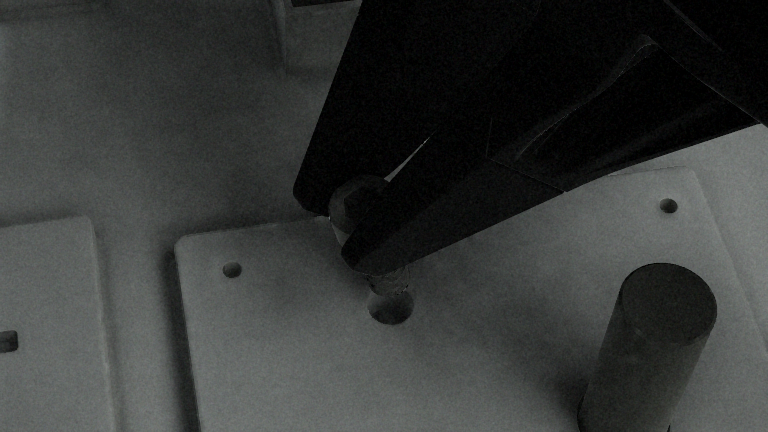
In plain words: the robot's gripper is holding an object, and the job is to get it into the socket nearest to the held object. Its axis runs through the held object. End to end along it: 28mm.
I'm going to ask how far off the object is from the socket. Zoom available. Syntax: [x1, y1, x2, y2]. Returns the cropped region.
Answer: [340, 250, 440, 350]
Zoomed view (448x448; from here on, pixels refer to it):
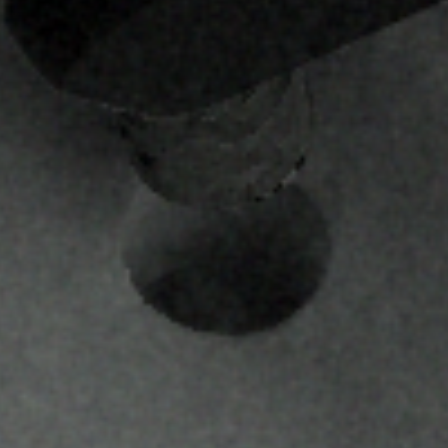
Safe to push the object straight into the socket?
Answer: No. Swing the object's back end 12° right and 5° to the far side, pivoting on its leading end. Move the object 1.7 mm to the near side. Then slide it straight in.
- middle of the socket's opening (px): (224, 243)
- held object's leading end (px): (222, 132)
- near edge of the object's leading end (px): (217, 218)
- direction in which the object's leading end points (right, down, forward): [0.17, 0.50, 0.85]
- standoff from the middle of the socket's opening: 6.2 mm
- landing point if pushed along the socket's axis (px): (216, 209)
